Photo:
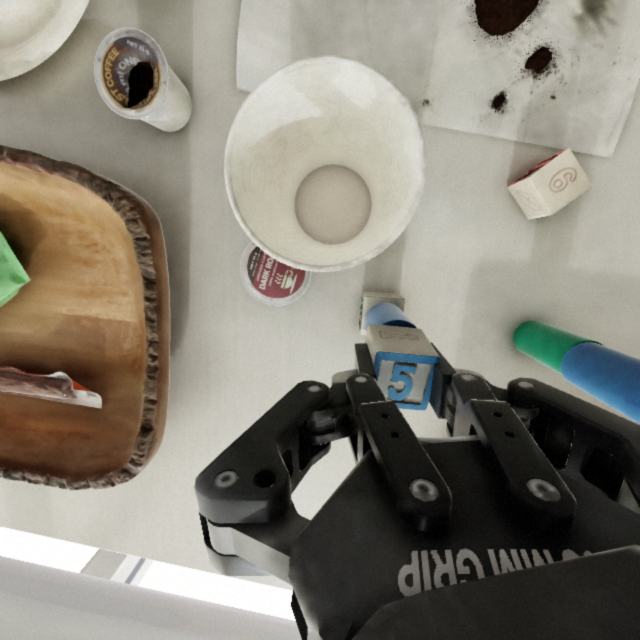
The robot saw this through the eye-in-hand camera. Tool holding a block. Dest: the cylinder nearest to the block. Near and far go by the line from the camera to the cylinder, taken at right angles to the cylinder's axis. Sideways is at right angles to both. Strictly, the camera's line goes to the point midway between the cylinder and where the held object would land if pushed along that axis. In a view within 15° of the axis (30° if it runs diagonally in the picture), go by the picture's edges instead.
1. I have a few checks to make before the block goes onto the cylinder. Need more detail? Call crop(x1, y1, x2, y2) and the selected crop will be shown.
crop(330, 290, 440, 400)
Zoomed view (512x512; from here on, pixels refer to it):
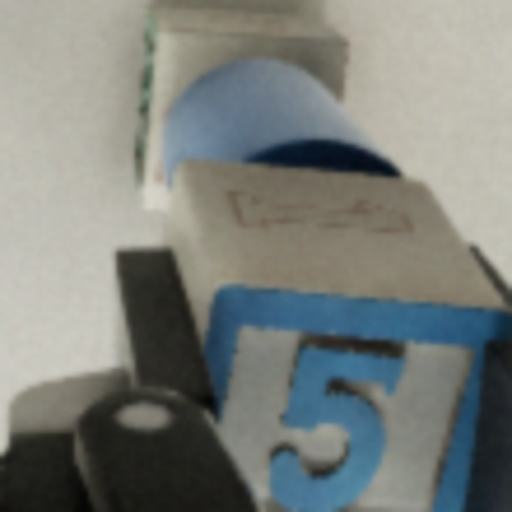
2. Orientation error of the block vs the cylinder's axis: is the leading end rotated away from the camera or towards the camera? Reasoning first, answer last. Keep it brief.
If it were straight, the block would be seen about 19° from end-on
It's seen about 30° from end-on
Its rear end leans 30 - 19 = 11° away from the camera, so its leading end points towards the camera
So: Towards
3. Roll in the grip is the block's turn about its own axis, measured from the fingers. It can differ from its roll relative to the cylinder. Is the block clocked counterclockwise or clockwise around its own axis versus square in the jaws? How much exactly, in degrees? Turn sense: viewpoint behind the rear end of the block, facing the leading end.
Clockwise, 7°
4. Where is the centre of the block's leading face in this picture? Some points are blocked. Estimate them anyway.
(281, 284)
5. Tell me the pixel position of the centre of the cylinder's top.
(312, 258)
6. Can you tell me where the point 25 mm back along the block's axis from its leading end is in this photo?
(326, 400)
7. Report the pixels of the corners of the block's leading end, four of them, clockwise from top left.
(177, 156), (432, 180), (378, 403), (139, 381)
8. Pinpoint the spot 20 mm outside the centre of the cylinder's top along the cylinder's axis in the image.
(341, 312)
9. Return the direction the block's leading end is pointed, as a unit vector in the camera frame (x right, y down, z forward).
[0.02, -0.38, 0.92]
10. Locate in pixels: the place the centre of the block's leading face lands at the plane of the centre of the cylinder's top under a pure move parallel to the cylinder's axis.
(275, 271)
